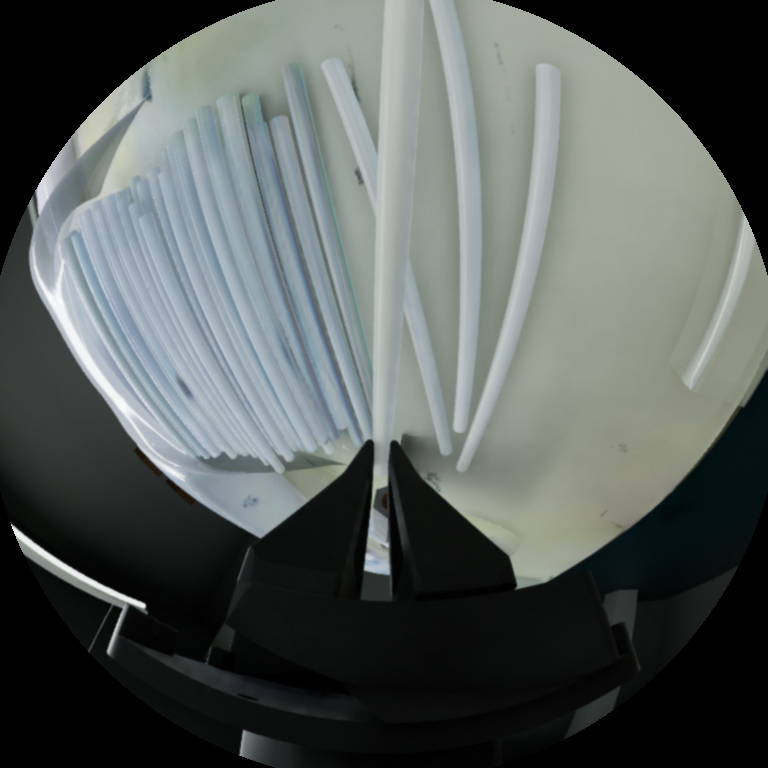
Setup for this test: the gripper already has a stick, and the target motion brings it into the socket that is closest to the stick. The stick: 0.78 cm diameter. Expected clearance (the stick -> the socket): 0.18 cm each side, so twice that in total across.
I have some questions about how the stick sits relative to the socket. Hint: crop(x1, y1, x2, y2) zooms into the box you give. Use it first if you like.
crop(320, 430, 420, 530)
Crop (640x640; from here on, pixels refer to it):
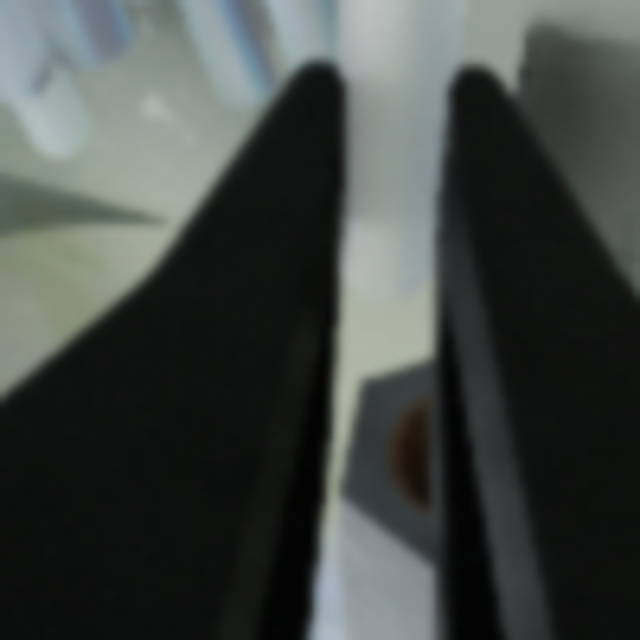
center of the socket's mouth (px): (461, 454)
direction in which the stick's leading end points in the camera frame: [-0.04, 0.71, 0.70]
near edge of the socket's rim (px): (457, 514)
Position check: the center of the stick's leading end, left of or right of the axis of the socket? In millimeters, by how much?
left, 7.1 mm
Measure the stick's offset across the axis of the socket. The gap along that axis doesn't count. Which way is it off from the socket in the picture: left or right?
Left
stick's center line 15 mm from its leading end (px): (392, 157)
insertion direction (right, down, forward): [-0.02, 0.72, 0.70]
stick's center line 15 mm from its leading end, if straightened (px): (388, 156)
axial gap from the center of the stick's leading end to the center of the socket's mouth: 26.2 mm
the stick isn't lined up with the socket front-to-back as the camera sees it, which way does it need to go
forward, toward the camera
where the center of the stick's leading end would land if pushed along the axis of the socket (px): (384, 392)
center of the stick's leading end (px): (386, 257)
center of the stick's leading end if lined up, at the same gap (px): (476, 327)
